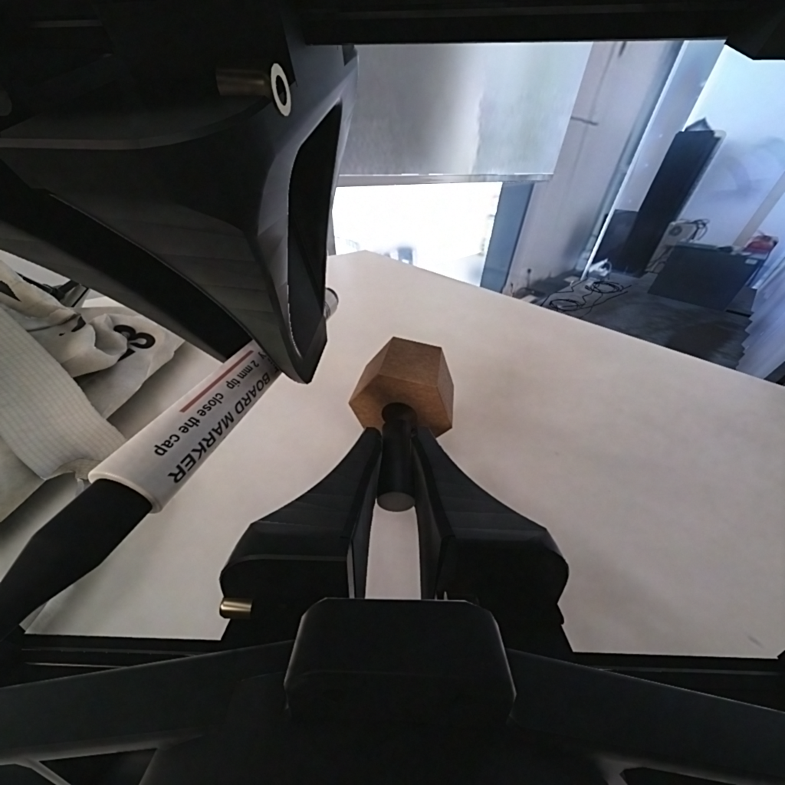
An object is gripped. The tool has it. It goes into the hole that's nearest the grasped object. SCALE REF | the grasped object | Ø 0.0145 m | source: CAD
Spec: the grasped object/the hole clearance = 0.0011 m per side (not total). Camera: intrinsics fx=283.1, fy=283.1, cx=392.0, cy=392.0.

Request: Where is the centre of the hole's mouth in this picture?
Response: [399, 416]
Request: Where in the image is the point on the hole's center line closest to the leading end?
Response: [398, 421]
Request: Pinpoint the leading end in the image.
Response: [397, 429]
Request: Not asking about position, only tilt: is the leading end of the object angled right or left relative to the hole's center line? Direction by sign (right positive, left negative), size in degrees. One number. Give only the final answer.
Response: -9
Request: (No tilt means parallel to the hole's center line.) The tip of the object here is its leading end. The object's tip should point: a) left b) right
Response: b
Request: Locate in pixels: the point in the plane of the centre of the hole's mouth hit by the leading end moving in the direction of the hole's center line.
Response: [398, 424]
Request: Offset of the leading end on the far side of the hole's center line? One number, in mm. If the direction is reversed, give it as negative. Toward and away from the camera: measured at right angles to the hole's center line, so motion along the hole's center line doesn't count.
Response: 5.5
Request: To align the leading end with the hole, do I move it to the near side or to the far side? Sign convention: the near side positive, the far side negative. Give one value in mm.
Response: 5.5
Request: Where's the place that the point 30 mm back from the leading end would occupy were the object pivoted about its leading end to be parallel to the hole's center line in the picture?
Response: [383, 487]
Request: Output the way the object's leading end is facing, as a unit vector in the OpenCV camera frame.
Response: [0.03, -0.64, 0.77]
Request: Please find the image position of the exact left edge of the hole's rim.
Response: [381, 411]
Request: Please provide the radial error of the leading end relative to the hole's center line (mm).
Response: 5.5 mm
